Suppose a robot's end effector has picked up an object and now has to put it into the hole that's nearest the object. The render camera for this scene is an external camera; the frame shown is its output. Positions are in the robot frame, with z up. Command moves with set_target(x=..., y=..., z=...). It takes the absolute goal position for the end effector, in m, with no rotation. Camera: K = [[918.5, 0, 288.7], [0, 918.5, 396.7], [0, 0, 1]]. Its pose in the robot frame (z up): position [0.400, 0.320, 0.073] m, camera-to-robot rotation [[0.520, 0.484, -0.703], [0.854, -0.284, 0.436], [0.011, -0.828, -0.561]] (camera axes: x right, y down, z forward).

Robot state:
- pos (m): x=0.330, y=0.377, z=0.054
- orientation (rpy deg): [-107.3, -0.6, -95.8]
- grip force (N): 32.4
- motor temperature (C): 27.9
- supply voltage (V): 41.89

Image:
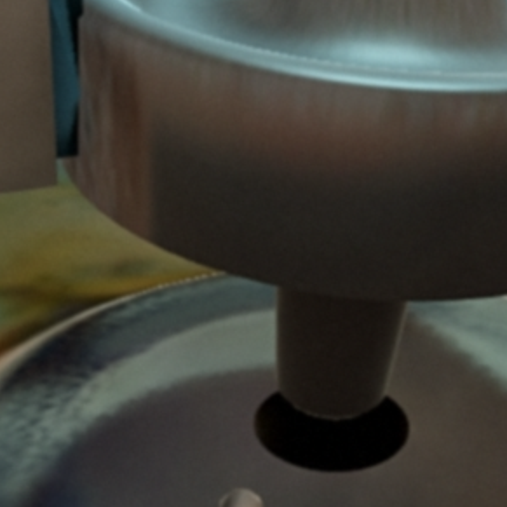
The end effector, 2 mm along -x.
set_target(x=0.328, y=0.377, z=0.054)
